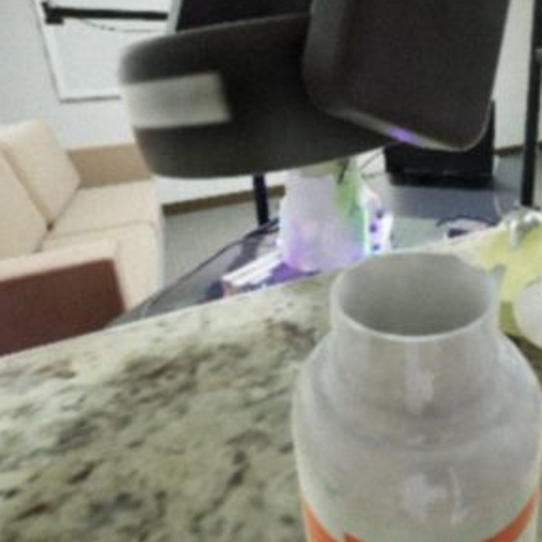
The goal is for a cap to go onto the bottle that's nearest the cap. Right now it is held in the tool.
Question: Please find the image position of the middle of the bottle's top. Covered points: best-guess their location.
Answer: x=413, y=287
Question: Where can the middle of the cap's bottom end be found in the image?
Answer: x=298, y=135
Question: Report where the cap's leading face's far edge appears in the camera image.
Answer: x=311, y=115
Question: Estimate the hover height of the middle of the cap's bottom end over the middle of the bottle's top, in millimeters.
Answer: 31.3 mm
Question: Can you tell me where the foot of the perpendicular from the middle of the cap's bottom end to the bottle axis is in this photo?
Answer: x=409, y=121
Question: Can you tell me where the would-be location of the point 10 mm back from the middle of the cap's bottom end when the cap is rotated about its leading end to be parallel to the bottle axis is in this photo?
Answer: x=291, y=64
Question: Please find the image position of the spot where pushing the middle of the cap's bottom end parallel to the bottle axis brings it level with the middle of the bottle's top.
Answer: x=317, y=321
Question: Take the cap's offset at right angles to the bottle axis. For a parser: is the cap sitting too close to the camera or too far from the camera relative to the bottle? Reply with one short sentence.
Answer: It is too close to the camera.
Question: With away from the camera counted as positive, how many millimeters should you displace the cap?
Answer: 8.4 mm
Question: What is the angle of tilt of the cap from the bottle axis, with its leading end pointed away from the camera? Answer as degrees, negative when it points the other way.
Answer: 0
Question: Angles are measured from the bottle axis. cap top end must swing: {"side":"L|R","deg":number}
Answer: {"side":"R","deg":6}
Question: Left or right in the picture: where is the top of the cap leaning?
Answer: Left
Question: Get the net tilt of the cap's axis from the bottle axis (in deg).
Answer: 6°
